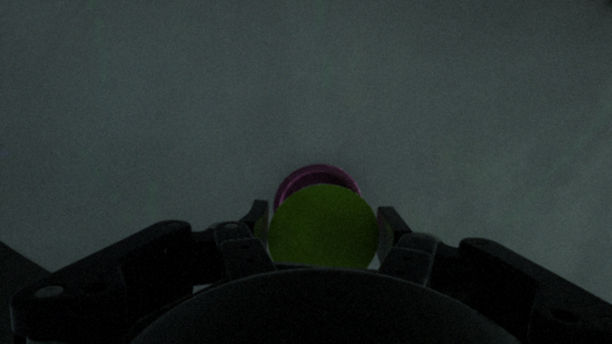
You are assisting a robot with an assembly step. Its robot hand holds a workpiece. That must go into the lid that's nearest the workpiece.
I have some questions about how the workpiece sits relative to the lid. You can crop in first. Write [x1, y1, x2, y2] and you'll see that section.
[240, 160, 390, 310]
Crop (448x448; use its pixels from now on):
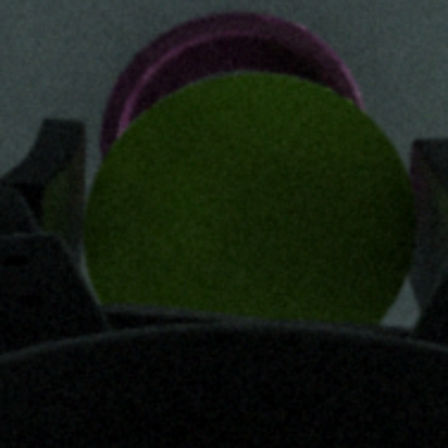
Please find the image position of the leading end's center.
(238, 166)
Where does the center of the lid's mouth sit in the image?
(233, 140)
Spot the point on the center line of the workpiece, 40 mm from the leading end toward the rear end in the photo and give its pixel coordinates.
(238, 226)
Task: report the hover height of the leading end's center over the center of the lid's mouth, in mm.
7.7 mm
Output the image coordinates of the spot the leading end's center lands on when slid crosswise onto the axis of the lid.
(234, 151)
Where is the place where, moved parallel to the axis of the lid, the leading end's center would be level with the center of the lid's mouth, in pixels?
(237, 154)
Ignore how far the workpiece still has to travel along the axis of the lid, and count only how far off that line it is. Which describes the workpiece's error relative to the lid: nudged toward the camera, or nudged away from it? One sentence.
It's nudged away from the camera.
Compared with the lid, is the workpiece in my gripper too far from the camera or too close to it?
It's too far from the camera.
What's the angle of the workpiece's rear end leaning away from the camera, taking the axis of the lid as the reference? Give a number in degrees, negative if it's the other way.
-4
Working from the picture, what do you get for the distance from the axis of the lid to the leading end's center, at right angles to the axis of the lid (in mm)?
2.9 mm
